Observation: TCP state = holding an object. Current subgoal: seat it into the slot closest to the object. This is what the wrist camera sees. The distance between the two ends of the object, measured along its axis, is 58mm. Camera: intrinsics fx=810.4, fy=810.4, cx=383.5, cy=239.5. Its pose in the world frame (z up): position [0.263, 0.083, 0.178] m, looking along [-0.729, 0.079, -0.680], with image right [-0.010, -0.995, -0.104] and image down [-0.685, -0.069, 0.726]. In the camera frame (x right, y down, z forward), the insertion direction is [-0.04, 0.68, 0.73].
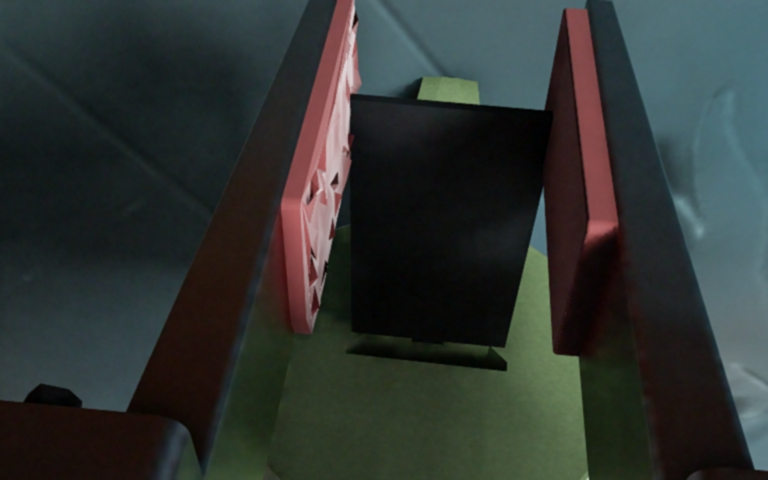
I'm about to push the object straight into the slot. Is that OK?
Not yet. Move the object 2.4 mm toward the viewer. Then slide it straight in.

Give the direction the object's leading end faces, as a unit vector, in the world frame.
[-1.00, 0.04, -0.02]

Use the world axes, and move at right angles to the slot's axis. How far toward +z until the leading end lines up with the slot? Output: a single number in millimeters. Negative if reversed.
2.4

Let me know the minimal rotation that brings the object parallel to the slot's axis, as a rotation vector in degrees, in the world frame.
[0, 1, -1]

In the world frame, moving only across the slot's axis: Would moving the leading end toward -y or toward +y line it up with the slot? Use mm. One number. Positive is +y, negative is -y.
0.0
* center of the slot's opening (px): (426,350)
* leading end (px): (427,339)
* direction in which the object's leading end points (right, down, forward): [-0.02, 0.67, 0.74]
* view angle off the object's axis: 35 degrees
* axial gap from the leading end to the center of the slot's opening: 0.1 mm
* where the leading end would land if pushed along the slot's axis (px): (427,339)
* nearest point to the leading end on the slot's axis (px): (426,349)
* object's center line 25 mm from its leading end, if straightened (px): (439,251)
